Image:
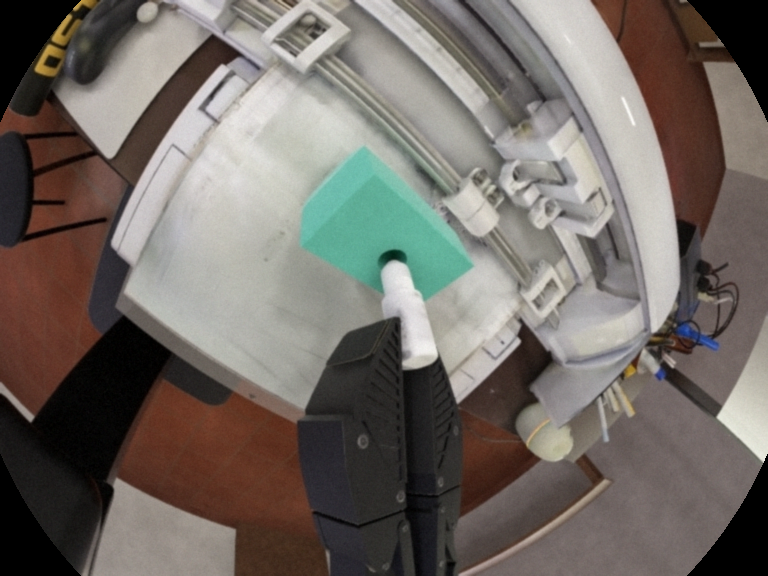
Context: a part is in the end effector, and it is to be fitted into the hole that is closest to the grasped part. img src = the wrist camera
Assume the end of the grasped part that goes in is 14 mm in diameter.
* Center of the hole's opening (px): [392, 260]
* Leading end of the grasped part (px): [392, 263]
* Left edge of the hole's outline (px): [378, 265]
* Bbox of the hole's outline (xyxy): [377, 249, 407, 271]
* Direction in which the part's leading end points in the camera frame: [-0.17, -0.81, 0.55]
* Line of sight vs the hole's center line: 44 degrees
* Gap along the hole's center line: 2 mm
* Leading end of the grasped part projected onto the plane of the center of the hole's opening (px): [392, 261]
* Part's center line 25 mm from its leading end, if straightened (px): [404, 302]
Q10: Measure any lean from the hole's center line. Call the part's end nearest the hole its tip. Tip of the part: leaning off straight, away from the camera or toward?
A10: Toward
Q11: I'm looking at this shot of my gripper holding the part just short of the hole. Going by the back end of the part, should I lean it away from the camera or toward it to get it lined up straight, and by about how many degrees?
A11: Toward the camera, 7°
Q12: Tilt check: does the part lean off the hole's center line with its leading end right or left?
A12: Right
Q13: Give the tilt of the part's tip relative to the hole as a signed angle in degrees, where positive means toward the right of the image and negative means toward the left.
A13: +2°
